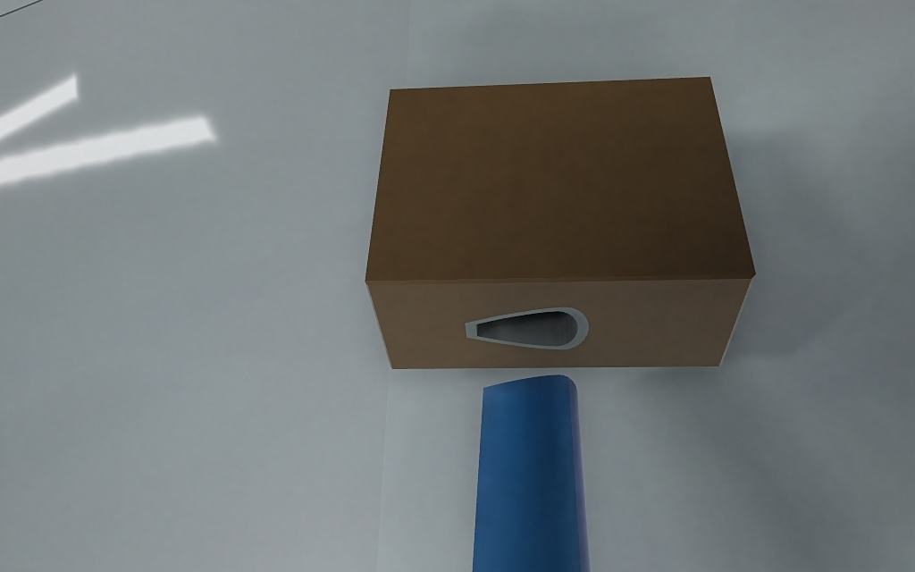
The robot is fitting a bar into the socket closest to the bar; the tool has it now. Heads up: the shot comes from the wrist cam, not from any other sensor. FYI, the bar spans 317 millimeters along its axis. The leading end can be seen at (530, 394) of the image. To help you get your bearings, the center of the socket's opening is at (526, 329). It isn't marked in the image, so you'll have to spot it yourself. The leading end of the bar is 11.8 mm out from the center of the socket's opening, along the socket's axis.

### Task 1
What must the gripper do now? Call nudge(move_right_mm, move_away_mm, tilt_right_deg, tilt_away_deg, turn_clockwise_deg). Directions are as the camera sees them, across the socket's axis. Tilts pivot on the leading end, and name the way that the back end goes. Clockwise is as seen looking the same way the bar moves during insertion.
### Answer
nudge(-0.3, 1.6, 1, 17, 0)
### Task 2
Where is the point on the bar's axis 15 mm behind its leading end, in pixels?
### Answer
(531, 480)
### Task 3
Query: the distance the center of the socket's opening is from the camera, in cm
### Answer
11.8 cm
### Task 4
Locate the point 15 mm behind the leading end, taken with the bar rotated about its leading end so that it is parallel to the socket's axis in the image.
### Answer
(532, 498)
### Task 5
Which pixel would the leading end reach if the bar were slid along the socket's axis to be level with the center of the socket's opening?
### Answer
(529, 323)
